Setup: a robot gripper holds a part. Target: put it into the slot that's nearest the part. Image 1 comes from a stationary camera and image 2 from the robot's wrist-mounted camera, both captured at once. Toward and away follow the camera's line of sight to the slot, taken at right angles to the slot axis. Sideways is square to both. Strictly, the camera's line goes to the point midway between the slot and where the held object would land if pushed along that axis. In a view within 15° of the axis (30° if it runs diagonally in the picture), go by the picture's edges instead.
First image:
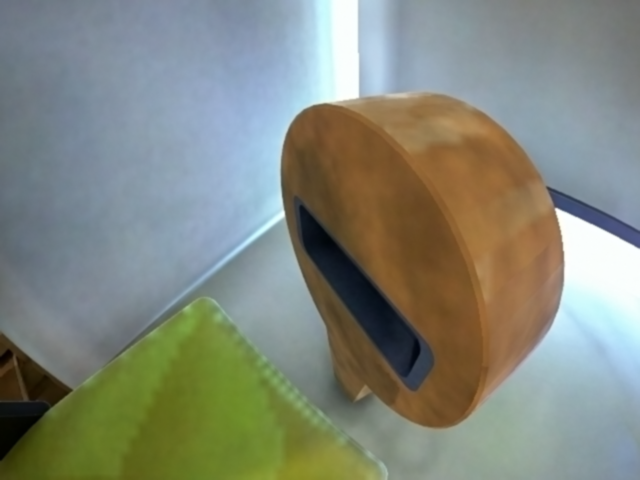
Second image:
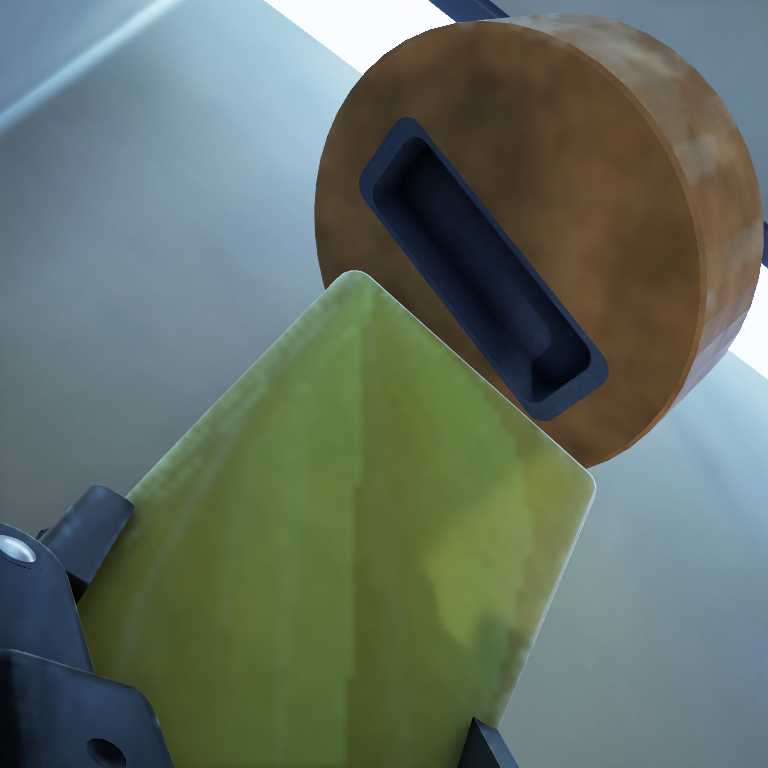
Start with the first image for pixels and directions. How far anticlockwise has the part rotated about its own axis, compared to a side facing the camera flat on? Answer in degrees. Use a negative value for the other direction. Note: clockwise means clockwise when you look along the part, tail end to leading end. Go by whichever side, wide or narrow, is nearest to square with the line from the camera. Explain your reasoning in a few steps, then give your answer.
Across its leading end, its midline runs from (219, 310) to (387, 470)
Square to the camera, that would run from (210, 292) to (376, 466)
So it's rolled about 20° anticlockwise
Final answer: 20
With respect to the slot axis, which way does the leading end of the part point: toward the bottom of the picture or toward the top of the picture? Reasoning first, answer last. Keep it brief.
Leading end at (288, 384)
30 mm back along its center line: (199, 455)
If it were straight, that would be at (183, 425)
The difference has a component of 31.9 px toward the bottom of the picture
At about 3.87 px/mm, that's 31.9 / 3.87 = 8.2 mm
Its tail end leans asin(8.2 / 30) = 16° that way, so its leading end points toward the top of the picture
Final answer: up
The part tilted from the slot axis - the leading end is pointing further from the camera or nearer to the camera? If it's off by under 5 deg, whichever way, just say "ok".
further
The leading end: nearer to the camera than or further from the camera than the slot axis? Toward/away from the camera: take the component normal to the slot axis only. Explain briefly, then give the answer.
The first image: leading end at (288, 384), slot at (346, 282)
The second image: leading end at (455, 393), slot at (474, 272)
Let g be the gap along the axis, d the offset away from the first image's camera, and s the offset downward in the first image
s ≈ 19.2 mm
In the first image it looks 24.1 mm out along the axis: 0.94 g + 0.35 d - 0.04 s = 24.1
In the second image it looks 14.2 mm out along the axis: 0.62 g + 0.76 d + 0.17 s = 14.2
Solving: g = 30.3 mm, d = -10.3 mm
Final answer: nearer
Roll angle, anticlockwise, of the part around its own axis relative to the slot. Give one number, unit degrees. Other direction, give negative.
-1
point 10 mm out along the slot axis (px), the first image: (318, 295)
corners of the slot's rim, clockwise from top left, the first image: (298, 200), (424, 345), (404, 382), (303, 247)
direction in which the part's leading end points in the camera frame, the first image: [0.70, -0.52, 0.48]
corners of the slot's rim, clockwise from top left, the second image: (414, 128), (598, 360), (531, 409), (367, 195)
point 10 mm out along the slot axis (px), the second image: (449, 283)
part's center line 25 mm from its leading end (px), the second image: (401, 475)
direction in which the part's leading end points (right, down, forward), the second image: [0.47, -0.61, 0.64]
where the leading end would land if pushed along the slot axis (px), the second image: (531, 344)
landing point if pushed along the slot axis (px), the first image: (387, 333)
